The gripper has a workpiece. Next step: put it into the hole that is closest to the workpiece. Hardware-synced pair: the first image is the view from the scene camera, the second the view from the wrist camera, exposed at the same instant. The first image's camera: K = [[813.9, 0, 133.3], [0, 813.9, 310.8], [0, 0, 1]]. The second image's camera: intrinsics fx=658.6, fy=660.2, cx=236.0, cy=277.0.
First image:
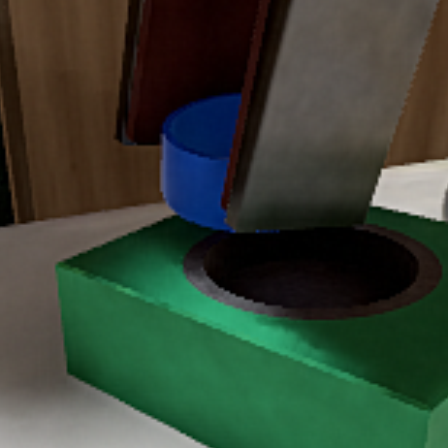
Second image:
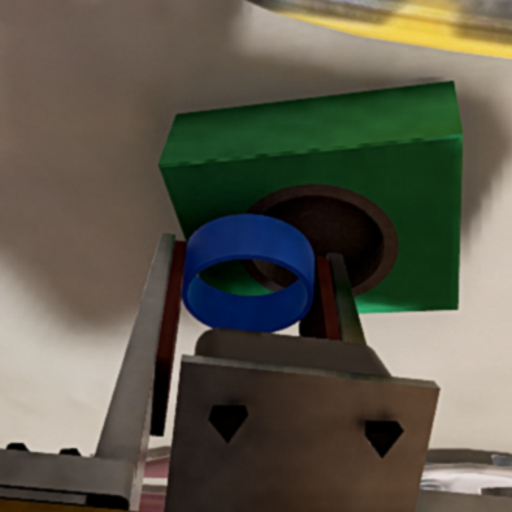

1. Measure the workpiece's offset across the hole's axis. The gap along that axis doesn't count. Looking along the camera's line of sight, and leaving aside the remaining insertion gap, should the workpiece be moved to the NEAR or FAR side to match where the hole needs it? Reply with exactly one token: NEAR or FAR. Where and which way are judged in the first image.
NEAR
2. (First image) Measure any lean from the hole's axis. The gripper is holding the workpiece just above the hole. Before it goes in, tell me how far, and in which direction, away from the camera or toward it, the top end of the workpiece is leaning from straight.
7 degrees, toward the camera
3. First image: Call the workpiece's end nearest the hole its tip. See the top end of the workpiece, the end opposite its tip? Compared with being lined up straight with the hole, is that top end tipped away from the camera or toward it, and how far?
Toward the camera, 7 degrees.
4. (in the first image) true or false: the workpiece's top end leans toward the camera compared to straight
true
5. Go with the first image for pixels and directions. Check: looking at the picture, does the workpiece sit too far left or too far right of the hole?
Too far left
